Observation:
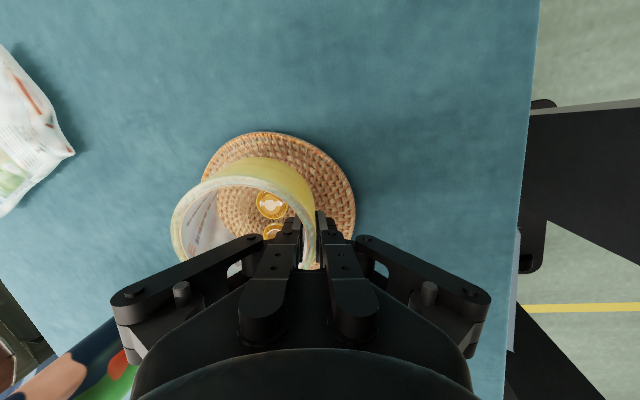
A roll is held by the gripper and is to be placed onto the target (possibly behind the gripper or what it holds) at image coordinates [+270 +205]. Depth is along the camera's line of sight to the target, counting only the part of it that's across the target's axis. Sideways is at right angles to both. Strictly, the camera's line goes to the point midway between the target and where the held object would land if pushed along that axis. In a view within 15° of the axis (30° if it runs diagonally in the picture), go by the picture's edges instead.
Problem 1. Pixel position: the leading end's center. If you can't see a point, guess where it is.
(263, 208)
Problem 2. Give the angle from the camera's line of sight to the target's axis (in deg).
31°
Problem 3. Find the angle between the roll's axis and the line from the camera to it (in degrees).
28°
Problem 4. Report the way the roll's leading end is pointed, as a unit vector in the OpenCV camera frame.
[-0.05, -0.39, 0.92]
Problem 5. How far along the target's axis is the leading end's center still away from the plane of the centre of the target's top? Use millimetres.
11 mm
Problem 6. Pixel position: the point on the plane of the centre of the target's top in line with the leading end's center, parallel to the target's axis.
(268, 204)
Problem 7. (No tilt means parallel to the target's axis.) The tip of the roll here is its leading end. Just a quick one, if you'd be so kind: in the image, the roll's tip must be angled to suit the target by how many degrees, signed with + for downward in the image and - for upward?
+11°
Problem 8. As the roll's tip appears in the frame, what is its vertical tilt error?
Tip tilted up
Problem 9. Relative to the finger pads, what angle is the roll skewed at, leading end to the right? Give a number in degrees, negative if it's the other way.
-1
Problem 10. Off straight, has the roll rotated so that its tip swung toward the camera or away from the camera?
Away from the camera
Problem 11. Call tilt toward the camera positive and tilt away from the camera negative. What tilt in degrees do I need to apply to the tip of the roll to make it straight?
+8°
